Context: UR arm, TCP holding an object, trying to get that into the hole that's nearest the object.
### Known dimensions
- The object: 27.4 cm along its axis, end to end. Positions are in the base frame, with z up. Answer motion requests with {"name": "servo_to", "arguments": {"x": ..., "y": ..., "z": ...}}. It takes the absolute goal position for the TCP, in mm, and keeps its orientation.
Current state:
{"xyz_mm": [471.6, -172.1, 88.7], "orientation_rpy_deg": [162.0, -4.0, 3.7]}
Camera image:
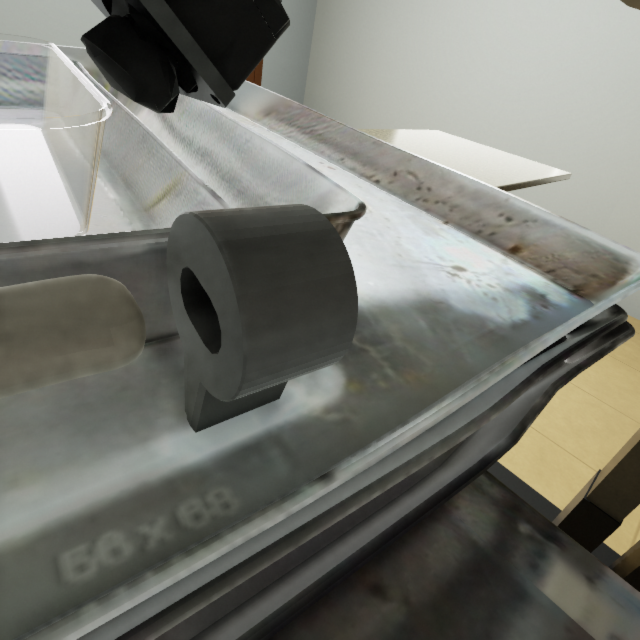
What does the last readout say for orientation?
[162.0, -4.0, 3.7]
